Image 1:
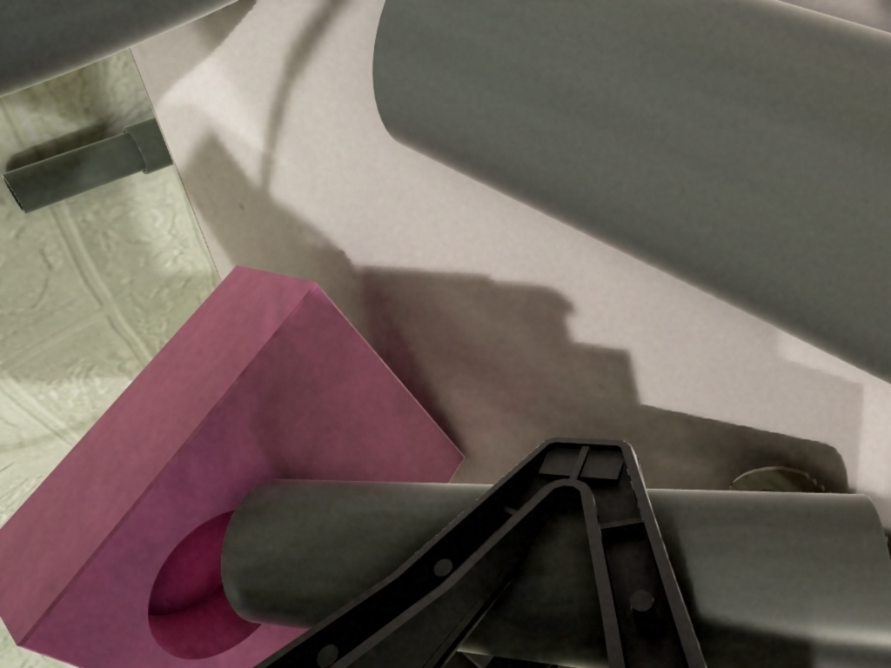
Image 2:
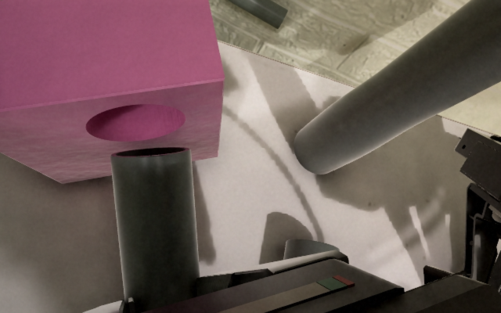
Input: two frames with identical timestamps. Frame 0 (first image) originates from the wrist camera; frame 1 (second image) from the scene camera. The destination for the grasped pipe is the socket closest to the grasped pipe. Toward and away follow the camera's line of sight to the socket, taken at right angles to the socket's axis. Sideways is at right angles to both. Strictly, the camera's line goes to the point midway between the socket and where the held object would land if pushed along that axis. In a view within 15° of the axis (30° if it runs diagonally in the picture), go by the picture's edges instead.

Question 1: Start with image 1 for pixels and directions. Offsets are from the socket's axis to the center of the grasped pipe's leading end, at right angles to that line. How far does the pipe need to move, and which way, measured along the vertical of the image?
9.6 mm toward the bottom

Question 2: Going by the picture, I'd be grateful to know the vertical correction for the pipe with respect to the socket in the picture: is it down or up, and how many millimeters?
Down, 9.6 mm

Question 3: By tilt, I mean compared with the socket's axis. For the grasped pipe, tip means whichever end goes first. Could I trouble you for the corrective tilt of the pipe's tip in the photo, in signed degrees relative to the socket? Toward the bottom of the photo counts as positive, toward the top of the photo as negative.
-23°

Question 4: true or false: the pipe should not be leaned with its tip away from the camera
false

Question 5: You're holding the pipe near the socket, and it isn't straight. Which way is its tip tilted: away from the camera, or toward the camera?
toward

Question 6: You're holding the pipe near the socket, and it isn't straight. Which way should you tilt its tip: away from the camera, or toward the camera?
away
